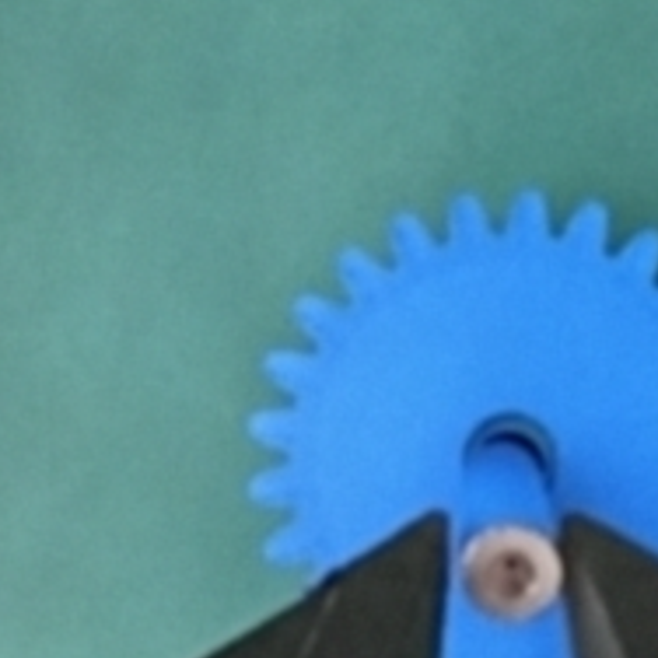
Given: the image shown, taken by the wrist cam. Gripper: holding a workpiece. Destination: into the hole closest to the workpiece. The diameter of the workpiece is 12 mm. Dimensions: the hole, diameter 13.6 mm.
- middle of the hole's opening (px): (510, 459)
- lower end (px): (500, 480)
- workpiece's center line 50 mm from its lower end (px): (512, 574)
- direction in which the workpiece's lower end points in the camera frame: [0.01, -0.30, 0.95]

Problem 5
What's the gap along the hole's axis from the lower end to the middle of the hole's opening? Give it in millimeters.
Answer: Hard to tell from nearly end-on: about 0 to 10 mm. A look from the side would help.
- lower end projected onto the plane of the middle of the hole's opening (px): (500, 480)

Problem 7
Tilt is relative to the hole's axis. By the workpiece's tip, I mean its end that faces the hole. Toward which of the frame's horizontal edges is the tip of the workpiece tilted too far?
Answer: Toward the top edge

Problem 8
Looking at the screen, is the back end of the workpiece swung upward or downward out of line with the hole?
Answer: downward

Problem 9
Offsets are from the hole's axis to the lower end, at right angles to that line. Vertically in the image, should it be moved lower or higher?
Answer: Higher

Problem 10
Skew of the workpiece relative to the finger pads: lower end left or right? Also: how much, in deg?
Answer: left, 2°

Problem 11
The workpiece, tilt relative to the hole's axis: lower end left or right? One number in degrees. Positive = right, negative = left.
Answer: -2
